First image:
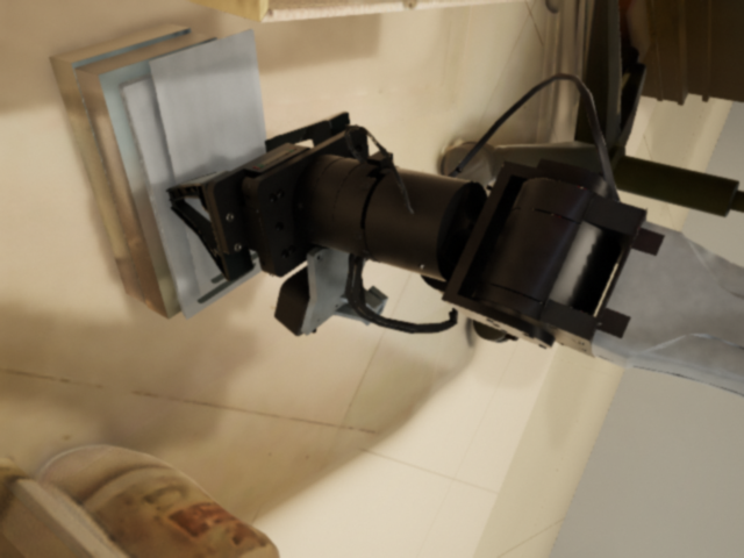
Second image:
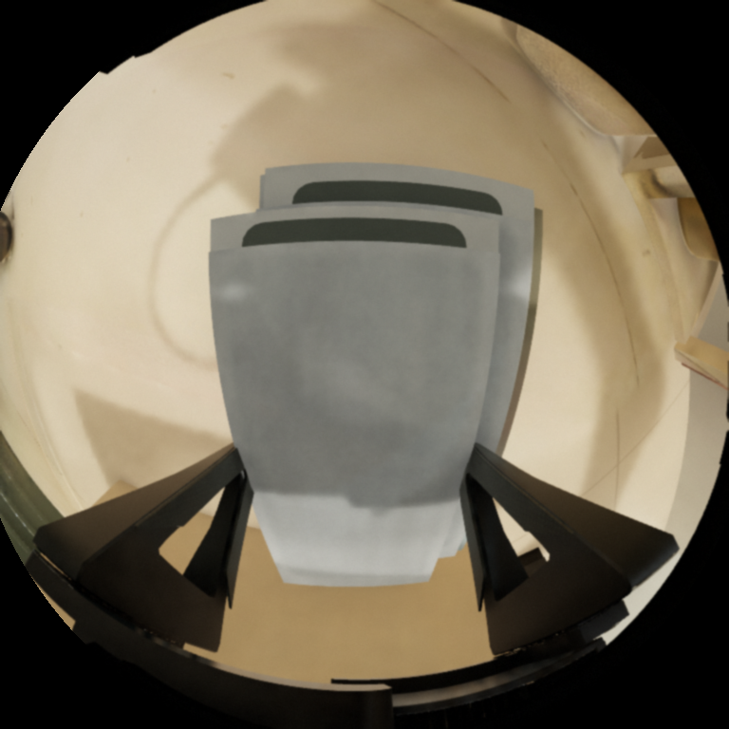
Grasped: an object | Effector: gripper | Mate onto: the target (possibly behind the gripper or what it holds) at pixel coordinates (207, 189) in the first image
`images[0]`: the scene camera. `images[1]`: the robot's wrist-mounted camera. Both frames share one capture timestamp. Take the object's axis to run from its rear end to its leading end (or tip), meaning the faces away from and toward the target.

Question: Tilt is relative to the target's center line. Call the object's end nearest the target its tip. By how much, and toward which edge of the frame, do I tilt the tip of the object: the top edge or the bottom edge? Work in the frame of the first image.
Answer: 2.0° toward the bottom edge
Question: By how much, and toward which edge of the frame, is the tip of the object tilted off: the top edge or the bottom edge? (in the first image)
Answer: 2.0° toward the top edge
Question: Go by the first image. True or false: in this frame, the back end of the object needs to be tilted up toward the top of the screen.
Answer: True
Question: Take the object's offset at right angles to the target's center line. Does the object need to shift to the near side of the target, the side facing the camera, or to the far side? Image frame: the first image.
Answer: near
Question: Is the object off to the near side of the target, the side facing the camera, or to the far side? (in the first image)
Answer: far
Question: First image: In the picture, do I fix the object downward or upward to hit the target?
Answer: Fix it downward in the picture.
